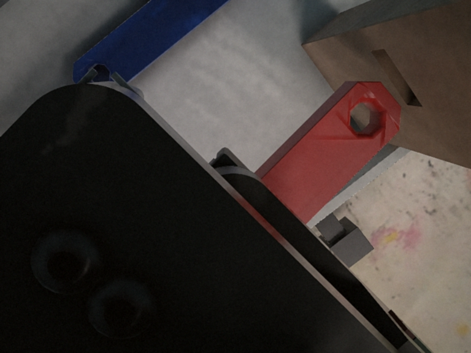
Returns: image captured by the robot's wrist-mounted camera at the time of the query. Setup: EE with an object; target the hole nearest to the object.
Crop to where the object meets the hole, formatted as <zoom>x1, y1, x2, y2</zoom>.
<zoom>181, 0, 471, 290</zoom>
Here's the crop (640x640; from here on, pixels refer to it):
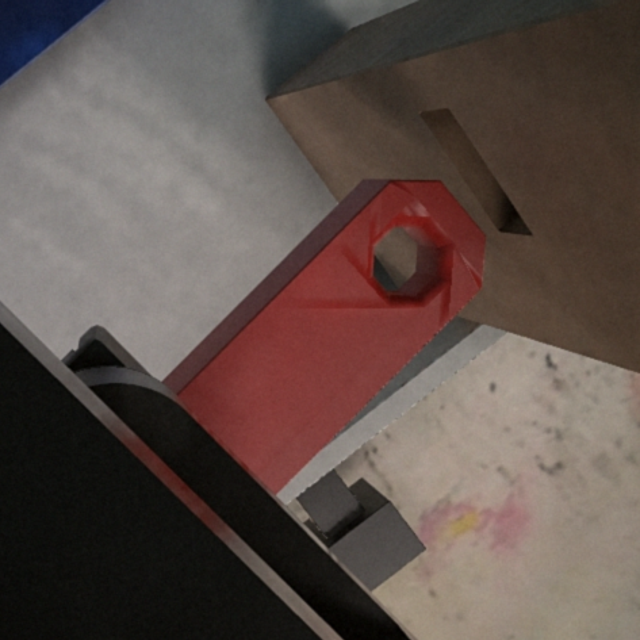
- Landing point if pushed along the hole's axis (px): x=492, y=171
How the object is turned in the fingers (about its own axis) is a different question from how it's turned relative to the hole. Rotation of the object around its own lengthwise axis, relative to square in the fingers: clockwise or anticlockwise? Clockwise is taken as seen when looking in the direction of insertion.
Clockwise
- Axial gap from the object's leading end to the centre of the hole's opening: 7.6 mm
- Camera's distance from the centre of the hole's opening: 16.0 cm
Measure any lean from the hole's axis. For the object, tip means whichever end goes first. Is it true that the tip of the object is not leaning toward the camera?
Yes
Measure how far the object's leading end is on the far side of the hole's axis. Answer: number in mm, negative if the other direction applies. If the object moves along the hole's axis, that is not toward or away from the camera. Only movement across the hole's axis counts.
-5.7
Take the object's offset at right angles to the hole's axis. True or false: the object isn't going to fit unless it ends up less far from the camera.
False
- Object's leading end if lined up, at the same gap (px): x=431, y=207
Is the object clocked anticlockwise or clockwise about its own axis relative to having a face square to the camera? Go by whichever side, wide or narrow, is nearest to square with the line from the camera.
Clockwise
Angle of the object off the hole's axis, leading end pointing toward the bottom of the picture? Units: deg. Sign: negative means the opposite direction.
-7
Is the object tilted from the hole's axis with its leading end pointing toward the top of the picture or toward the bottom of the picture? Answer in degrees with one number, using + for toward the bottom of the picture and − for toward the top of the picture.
-7
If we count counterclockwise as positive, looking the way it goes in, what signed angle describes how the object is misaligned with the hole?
-3°
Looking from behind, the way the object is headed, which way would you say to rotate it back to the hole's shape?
Counterclockwise.
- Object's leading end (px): x=447, y=207
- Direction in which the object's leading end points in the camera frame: [0.71, -0.71, 0.00]
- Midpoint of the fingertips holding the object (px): x=56, y=588
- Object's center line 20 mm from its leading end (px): x=343, y=312
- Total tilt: 7 degrees
